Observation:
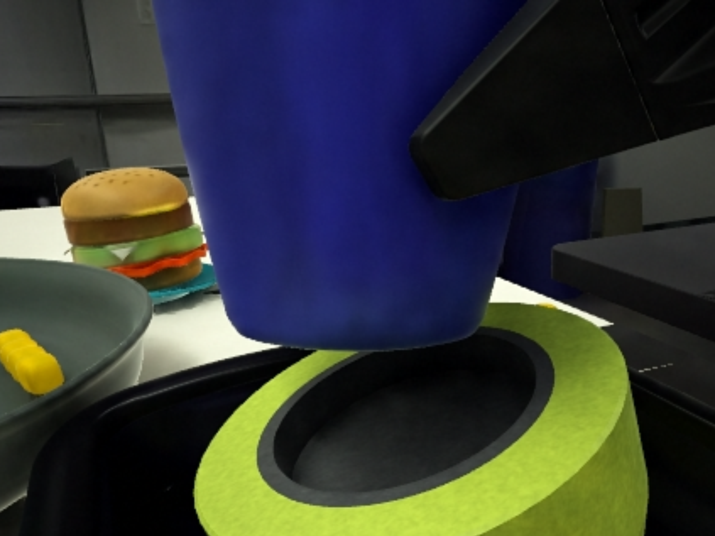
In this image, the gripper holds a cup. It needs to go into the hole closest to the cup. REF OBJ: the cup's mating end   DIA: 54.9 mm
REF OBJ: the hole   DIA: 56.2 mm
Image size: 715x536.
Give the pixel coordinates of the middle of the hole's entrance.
(401, 400)

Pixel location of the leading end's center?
(358, 329)

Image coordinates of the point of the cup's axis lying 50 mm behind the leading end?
(358, 73)

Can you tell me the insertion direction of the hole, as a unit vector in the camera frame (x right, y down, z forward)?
[0.29, 0.87, 0.39]

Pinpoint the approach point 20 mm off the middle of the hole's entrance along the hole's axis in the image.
(371, 315)

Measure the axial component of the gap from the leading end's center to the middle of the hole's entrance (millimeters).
16 mm

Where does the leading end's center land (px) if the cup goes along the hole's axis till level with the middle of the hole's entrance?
(381, 394)

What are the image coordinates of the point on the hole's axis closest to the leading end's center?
(378, 333)

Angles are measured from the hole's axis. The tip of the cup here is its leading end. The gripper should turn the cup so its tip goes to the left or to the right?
So the tip goes to the right.

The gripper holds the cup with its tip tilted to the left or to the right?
The tip is tilted to the left.

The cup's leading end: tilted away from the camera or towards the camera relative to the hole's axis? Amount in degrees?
Towards, 11.3°

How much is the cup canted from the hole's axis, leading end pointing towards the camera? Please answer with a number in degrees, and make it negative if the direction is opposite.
11.3

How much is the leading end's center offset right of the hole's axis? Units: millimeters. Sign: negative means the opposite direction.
-3

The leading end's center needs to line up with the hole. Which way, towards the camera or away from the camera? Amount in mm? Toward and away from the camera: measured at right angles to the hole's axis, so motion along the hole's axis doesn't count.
Towards, 6 mm

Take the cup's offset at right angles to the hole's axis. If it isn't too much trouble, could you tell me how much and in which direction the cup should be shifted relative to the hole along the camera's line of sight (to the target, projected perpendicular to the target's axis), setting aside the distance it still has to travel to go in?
6 mm toward the camera

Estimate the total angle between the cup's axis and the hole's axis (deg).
22.6°
